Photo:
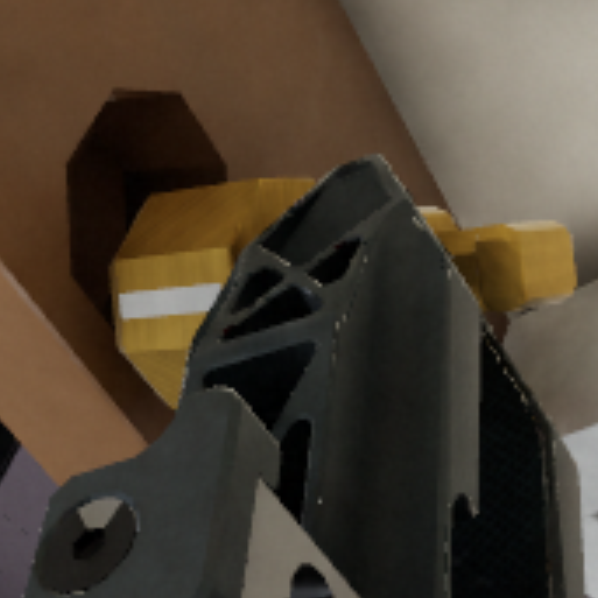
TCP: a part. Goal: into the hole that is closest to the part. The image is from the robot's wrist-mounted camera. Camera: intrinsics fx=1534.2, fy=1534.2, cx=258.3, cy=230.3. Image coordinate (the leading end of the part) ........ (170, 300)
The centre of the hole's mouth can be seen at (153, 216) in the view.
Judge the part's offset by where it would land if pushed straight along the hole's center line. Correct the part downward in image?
No
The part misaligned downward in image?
Yes
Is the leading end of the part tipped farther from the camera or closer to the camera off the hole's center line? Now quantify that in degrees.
Farther, 0.6°
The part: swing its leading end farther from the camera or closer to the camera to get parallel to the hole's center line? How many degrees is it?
Closer, 0.6°
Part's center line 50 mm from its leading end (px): (536, 264)
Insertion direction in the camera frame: [-0.82, 0.03, 0.58]
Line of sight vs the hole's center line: 50.9°
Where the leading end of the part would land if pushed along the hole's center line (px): (157, 300)
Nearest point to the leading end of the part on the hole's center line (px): (166, 215)
